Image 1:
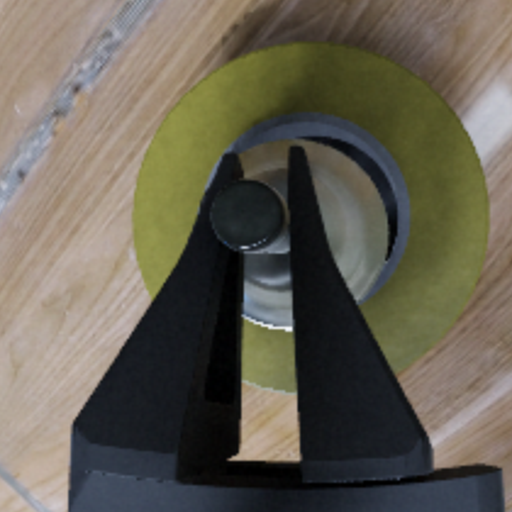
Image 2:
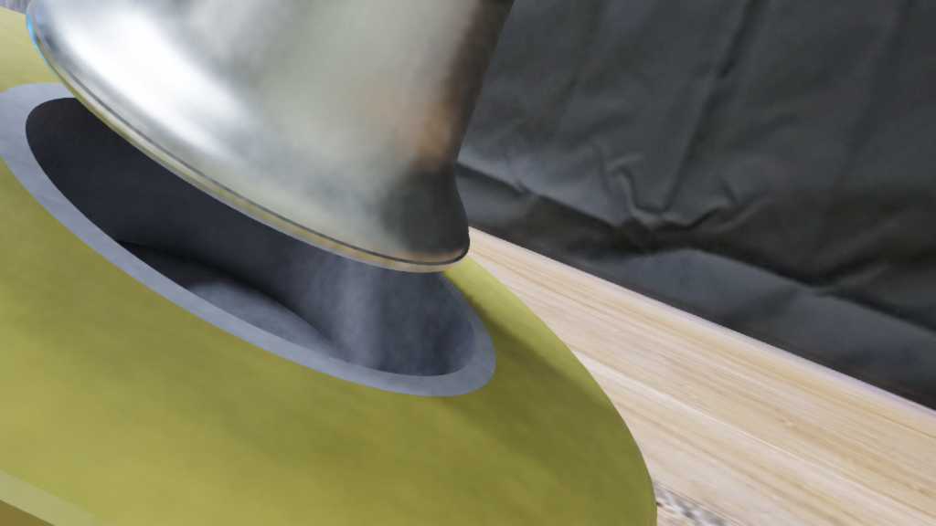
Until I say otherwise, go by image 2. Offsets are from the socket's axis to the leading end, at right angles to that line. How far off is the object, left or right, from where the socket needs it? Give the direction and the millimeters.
8.7 mm left

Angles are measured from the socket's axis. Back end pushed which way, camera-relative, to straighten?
Away from the camera.

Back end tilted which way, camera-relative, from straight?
Toward the camera.

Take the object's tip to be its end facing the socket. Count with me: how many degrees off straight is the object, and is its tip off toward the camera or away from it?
5.4 degrees, away from the camera.

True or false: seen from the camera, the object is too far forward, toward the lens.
False

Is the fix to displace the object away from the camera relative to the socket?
No
